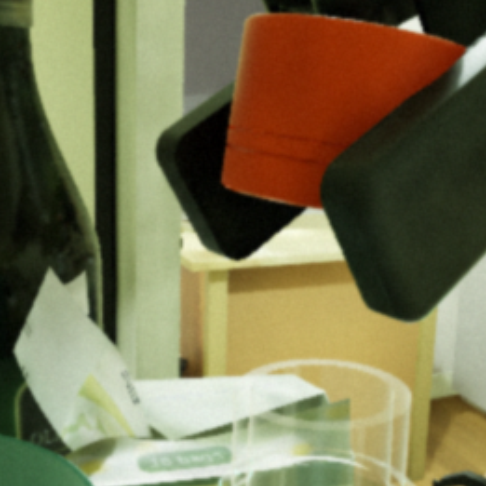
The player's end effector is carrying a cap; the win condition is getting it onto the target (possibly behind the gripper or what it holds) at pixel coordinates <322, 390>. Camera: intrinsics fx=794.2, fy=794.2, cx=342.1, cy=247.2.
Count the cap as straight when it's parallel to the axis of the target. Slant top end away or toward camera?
toward
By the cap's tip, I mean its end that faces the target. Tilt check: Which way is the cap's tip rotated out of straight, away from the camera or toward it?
The tip is rotated 4° toward the camera.
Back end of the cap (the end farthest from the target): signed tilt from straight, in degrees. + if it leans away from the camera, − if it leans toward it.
4°
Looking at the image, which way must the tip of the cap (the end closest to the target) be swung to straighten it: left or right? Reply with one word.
right
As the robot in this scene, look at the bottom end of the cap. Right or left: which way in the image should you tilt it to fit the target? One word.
right
